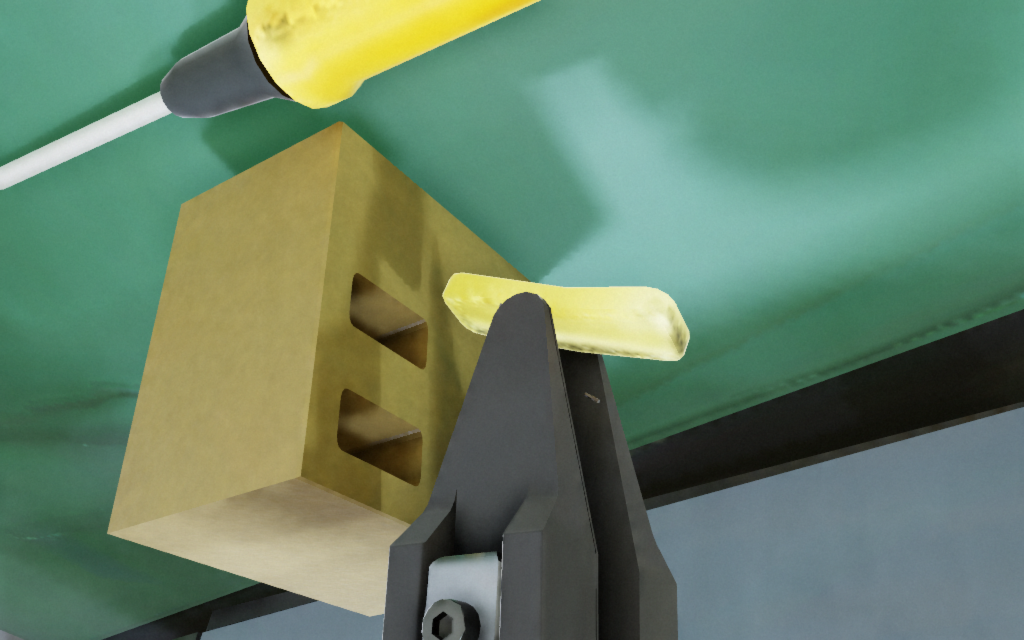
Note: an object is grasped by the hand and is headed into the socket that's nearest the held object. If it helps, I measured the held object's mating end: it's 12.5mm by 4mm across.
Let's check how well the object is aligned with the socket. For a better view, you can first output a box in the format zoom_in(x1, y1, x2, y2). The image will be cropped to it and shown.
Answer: zoom_in(230, 0, 710, 480)
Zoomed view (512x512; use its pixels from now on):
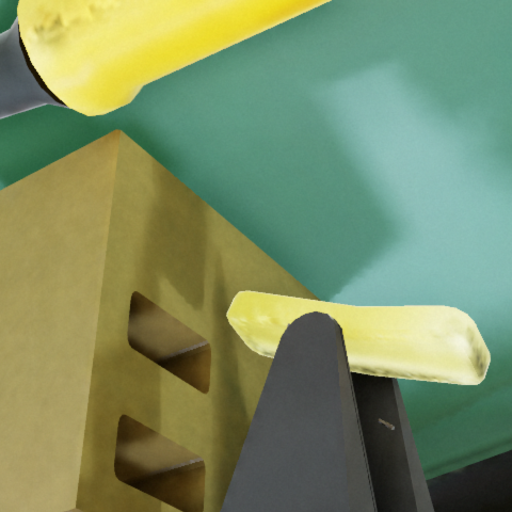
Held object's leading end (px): (241, 323)
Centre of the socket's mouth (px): (171, 343)
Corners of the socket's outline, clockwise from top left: (131, 287), (211, 343), (209, 397), (126, 344)
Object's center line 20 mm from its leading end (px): (369, 339)
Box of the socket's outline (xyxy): [126, 287, 211, 397]
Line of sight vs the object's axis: 54 deg
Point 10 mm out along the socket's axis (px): (229, 322)
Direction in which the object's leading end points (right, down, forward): [-0.83, -0.11, 0.54]
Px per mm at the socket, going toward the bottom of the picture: 7.2
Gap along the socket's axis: 10 mm
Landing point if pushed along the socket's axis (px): (182, 345)
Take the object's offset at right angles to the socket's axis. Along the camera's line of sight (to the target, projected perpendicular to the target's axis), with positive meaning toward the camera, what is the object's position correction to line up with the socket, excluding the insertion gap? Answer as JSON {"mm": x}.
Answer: {"mm": 2}
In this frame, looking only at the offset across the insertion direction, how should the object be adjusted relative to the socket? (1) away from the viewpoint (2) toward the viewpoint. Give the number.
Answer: 2
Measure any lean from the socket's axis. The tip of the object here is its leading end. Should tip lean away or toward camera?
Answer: toward
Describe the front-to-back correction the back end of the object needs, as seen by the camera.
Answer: Leaning away from the camera
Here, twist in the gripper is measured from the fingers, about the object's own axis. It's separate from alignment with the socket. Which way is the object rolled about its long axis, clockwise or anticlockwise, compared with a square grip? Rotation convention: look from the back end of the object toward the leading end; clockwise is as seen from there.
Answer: Clockwise
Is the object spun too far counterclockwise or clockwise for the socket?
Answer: Clockwise
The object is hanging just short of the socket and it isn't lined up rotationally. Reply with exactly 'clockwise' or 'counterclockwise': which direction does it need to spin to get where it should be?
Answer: counterclockwise
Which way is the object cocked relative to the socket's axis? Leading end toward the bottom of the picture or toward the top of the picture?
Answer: Up
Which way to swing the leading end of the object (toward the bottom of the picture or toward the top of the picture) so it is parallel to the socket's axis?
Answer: Down
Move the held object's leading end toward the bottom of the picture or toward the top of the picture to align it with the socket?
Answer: Up
